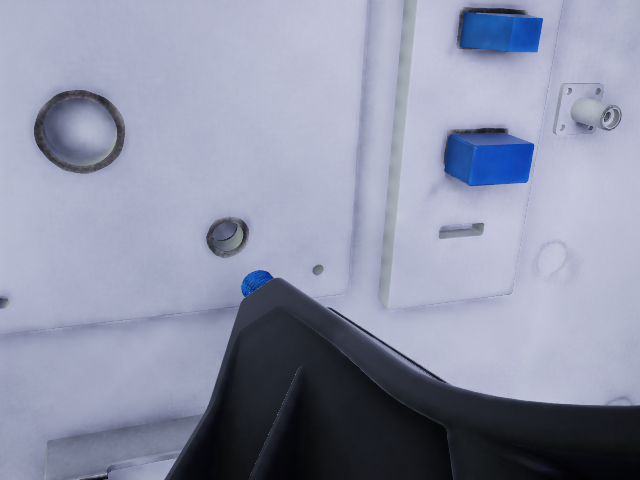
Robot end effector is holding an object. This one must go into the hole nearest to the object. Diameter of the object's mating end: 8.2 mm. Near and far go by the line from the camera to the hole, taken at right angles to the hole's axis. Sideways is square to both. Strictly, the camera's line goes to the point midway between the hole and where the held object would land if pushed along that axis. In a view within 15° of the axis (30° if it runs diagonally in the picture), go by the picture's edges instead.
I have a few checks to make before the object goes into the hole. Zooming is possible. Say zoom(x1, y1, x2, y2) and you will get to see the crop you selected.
zoom(170, 170, 310, 310)
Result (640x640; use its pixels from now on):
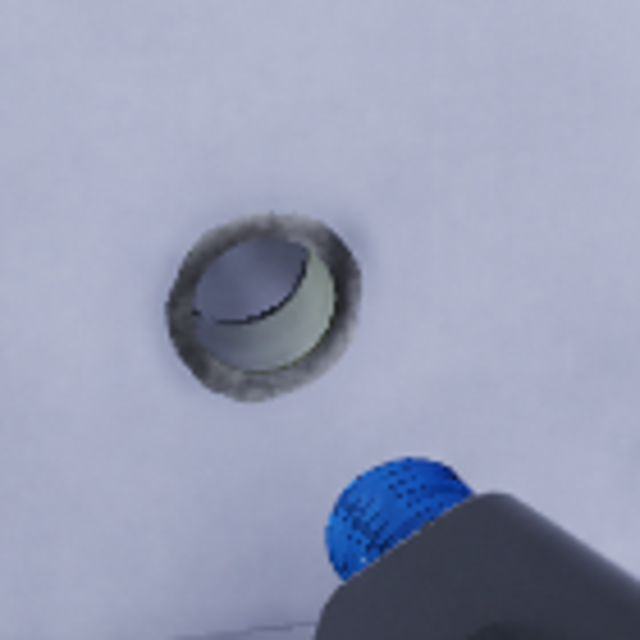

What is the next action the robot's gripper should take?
Swing the object's back end 5 degrees left, pivoting on its leading end. Move the object 2 mm farther from the camera. Then guide it straight in.

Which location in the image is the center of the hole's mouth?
(265, 306)

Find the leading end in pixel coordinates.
(397, 525)

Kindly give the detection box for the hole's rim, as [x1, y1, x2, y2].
[191, 238, 337, 374]

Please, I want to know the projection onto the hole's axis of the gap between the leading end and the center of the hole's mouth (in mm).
37

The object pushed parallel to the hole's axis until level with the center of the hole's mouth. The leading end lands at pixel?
(258, 281)

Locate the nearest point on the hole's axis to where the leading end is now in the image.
(405, 554)
